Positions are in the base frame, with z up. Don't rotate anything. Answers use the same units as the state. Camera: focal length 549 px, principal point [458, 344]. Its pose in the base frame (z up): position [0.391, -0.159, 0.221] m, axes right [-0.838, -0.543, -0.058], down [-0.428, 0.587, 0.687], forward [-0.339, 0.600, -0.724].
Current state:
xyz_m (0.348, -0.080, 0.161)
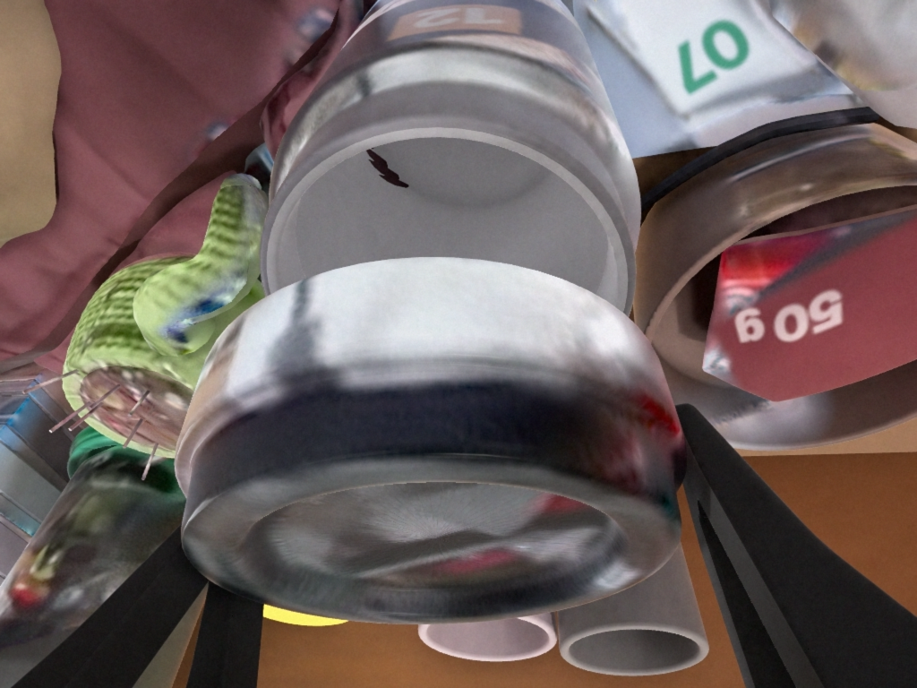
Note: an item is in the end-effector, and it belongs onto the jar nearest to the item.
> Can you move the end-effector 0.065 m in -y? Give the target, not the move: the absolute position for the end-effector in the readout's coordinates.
(0.348, -0.145, 0.161)

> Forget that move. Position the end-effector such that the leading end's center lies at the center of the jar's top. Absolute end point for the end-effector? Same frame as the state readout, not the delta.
(0.352, -0.087, 0.135)
